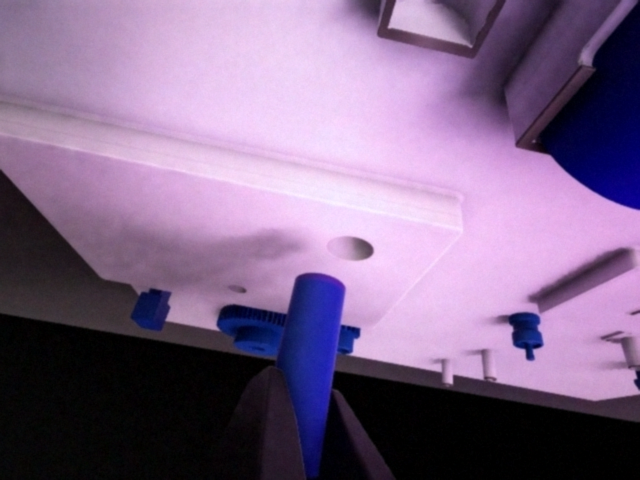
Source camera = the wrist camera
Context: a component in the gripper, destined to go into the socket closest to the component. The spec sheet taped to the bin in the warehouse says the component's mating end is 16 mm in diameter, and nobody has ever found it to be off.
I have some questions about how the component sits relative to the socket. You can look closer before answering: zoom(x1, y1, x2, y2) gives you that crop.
zoom(190, 110, 550, 470)
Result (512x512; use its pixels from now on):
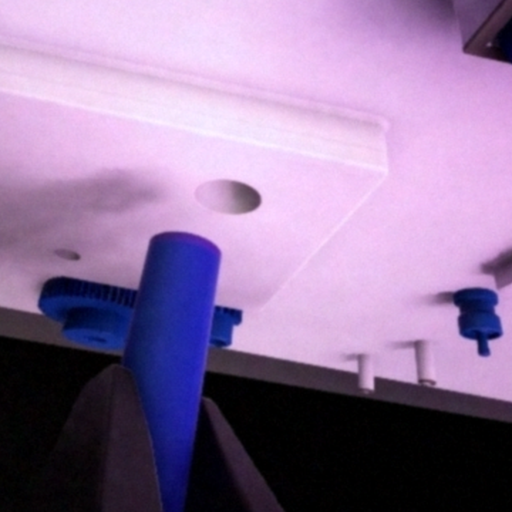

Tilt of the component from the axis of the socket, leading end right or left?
Right

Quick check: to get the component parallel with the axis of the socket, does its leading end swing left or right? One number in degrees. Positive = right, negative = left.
-2

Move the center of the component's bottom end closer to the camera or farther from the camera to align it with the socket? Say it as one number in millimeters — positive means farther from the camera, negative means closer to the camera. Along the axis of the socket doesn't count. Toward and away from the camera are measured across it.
8.8

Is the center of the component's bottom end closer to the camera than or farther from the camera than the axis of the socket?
Closer

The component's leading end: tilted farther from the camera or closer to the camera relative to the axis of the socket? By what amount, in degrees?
0 degrees
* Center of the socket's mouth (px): (227, 198)
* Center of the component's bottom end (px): (185, 247)
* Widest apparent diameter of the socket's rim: 67 px
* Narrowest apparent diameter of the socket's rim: 34 px
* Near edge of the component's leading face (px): (186, 231)
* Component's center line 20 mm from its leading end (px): (167, 338)
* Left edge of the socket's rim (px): (193, 193)
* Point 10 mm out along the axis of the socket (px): (223, 233)
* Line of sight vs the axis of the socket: 59 degrees
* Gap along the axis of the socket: 18.9 mm
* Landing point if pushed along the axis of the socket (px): (197, 175)
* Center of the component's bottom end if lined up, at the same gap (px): (219, 268)
